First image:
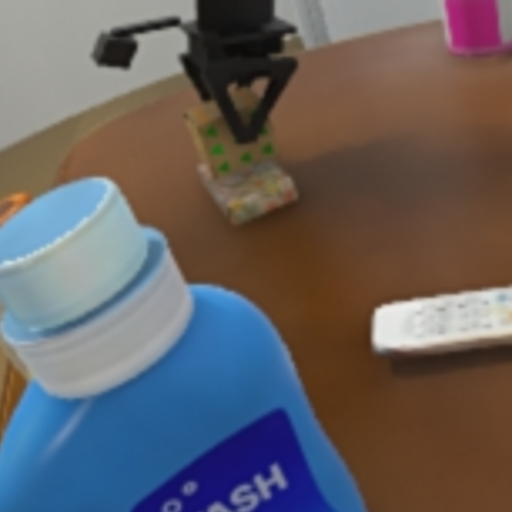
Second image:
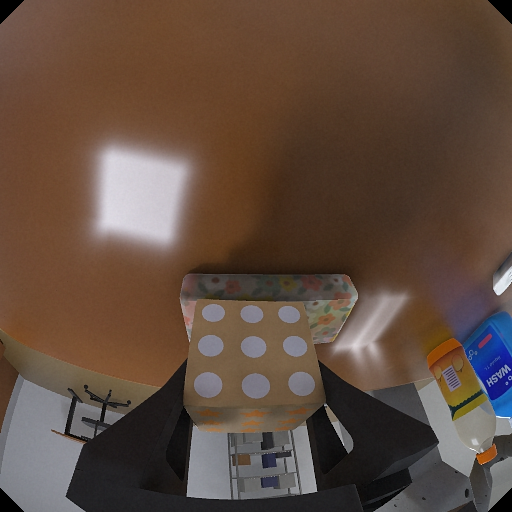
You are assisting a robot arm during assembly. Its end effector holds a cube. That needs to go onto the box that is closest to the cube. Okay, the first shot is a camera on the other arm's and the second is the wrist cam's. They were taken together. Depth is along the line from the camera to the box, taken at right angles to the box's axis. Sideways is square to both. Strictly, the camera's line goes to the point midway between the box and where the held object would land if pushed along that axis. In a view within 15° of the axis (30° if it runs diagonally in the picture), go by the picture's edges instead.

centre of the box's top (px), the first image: (241, 171)
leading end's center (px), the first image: (241, 157)
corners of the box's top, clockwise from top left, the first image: (196, 166), (255, 140), (292, 179), (227, 207)
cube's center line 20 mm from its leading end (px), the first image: (234, 138)
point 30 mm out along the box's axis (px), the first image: (231, 143)
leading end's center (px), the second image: (247, 330)
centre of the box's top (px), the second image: (270, 326)
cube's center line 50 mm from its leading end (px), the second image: (250, 414)
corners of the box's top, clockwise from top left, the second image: (179, 297), (360, 295), (333, 342), (190, 348)
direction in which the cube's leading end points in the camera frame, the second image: [-0.05, -0.61, 0.79]
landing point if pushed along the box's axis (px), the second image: (246, 322)
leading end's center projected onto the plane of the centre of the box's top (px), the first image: (243, 163)

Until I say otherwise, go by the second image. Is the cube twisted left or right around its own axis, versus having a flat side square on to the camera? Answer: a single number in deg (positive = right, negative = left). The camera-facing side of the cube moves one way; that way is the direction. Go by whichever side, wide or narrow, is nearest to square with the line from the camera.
+5

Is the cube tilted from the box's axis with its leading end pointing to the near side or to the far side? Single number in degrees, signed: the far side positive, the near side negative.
+1

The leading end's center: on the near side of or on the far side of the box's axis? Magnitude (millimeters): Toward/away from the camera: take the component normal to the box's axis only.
near side, 7.8 mm

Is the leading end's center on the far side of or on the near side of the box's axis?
near side

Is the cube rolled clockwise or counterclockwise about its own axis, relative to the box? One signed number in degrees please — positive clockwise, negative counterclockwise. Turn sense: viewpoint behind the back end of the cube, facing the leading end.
0

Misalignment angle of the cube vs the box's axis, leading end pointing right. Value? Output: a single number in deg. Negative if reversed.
+2
